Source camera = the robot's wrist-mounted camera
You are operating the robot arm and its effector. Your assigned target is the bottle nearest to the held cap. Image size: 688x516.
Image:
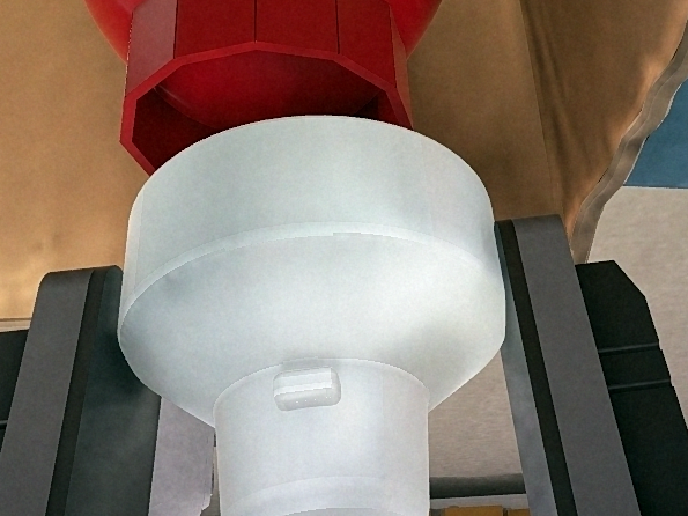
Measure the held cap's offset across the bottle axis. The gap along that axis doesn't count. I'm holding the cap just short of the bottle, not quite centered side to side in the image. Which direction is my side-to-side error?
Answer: Rightward.
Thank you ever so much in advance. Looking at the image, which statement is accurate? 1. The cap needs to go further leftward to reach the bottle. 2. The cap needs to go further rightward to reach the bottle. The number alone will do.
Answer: 1
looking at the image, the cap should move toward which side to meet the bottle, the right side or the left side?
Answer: the left side
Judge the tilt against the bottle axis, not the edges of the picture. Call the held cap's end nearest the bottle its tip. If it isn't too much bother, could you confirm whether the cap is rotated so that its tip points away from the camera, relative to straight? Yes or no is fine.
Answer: Yes
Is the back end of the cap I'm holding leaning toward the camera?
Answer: Yes.
